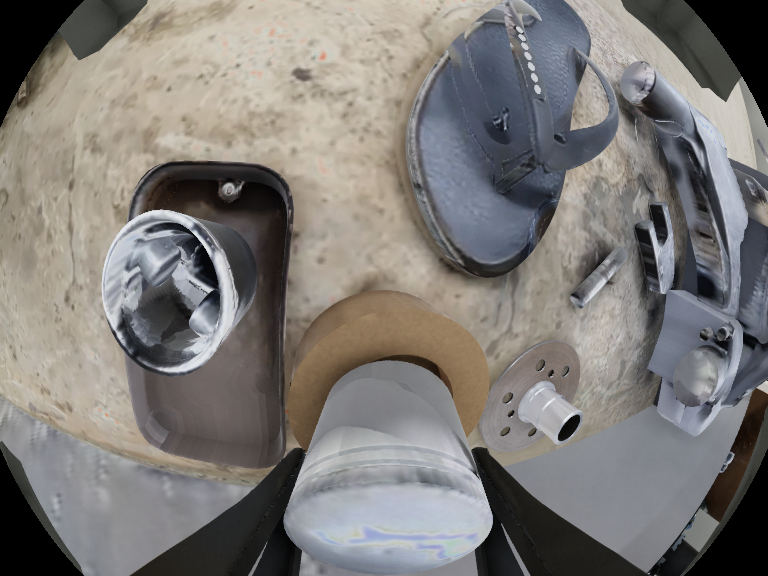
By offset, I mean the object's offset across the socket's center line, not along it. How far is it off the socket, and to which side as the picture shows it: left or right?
4.0 mm to the left

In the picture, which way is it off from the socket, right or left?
left

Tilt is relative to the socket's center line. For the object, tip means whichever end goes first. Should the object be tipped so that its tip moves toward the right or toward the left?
Its tip should move toward the left.

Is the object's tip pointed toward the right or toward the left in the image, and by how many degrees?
Toward the right, 12°

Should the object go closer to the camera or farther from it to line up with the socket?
Farther

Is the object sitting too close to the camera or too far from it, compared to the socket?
Too close

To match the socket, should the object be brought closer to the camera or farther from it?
Farther
